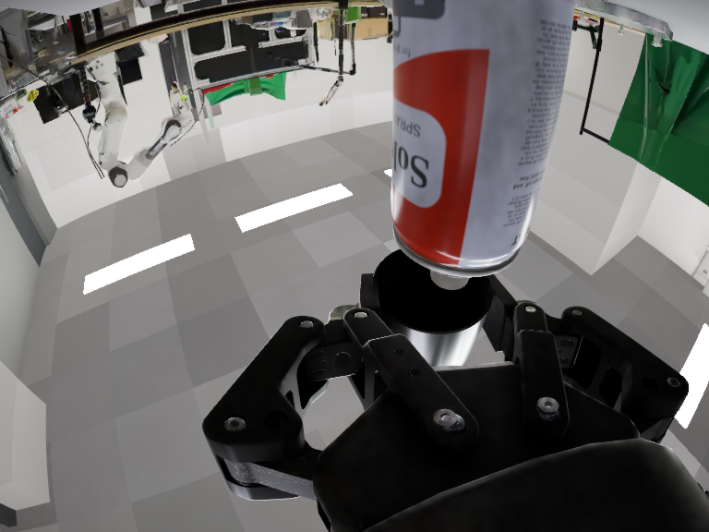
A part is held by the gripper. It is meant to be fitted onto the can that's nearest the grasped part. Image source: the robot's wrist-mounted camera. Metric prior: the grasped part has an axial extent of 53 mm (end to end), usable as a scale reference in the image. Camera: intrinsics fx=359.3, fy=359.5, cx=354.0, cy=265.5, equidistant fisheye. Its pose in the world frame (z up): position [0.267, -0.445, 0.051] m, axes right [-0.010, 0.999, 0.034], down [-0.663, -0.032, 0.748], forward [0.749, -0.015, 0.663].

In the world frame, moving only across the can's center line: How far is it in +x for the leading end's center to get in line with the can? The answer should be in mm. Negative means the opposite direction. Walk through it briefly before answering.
Move right ≈ 6.3 mm, along [-0.31, 0.95, 0.00]
Move away from the camera ≈ 2.5 mm, along [0.95, 0.31, 0.00]
x: 6.3 × -0.31 + 2.5 × 0.95 = 0.4 mm
Answer: 0.4
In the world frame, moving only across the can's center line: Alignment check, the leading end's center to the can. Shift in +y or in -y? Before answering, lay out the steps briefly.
Move right ≈ 6.3 mm, along [-0.31, 0.95, 0.00]
Move away from the camera ≈ 2.5 mm, along [0.95, 0.31, 0.00]
y: 6.3 × 0.95 + 2.5 × 0.31 = 6.8 mm
Answer: +y
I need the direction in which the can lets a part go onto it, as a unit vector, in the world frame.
[0.00, 0.00, -1.00]
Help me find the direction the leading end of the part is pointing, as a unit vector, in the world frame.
[-0.04, 0.01, -1.00]
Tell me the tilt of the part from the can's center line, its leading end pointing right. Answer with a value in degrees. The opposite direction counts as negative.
1
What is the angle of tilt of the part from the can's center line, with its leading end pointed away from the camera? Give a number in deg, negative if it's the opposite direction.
-2
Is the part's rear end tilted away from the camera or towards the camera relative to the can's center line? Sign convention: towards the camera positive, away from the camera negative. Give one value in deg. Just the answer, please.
-2
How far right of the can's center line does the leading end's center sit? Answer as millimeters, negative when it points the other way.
-6.3
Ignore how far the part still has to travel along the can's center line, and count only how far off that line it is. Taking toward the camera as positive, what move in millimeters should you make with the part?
-2.5 mm
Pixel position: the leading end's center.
(433, 283)
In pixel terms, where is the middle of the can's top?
(449, 277)
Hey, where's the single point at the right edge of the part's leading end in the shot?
(492, 294)
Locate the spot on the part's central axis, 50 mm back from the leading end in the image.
(420, 348)
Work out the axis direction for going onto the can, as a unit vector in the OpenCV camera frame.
[-0.03, -0.75, -0.66]
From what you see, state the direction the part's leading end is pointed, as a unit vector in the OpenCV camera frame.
[-0.03, -0.72, -0.69]
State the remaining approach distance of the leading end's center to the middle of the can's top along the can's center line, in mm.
3.0 mm
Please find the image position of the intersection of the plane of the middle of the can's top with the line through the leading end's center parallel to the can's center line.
(434, 278)
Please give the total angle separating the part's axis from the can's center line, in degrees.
2°
